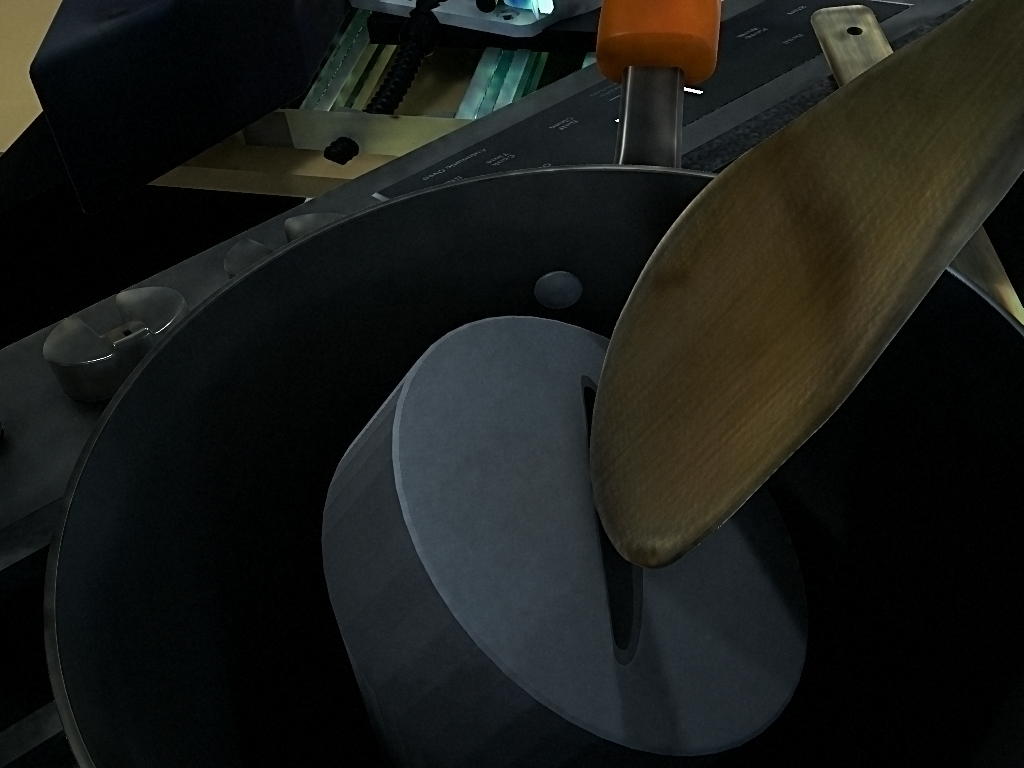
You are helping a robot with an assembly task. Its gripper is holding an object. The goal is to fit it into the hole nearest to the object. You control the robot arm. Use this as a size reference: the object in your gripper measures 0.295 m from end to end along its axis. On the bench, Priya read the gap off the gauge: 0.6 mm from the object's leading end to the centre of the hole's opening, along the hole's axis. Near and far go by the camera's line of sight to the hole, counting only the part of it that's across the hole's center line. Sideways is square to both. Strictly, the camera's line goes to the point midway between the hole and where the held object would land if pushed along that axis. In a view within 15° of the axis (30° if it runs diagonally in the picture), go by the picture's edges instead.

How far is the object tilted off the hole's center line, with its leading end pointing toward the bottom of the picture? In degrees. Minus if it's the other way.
+3

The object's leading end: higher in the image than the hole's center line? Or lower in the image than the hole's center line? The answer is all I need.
higher

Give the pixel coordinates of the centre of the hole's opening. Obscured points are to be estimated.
(616, 510)

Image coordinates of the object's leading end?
(601, 490)

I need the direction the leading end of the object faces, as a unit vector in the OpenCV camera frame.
[-0.48, 0.62, 0.62]

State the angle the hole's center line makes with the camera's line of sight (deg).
50 deg

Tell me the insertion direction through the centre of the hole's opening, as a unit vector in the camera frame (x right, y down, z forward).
[-0.52, 0.58, 0.63]

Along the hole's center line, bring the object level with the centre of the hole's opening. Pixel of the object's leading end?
(600, 492)

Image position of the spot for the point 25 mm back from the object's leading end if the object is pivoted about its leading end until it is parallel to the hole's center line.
(683, 416)
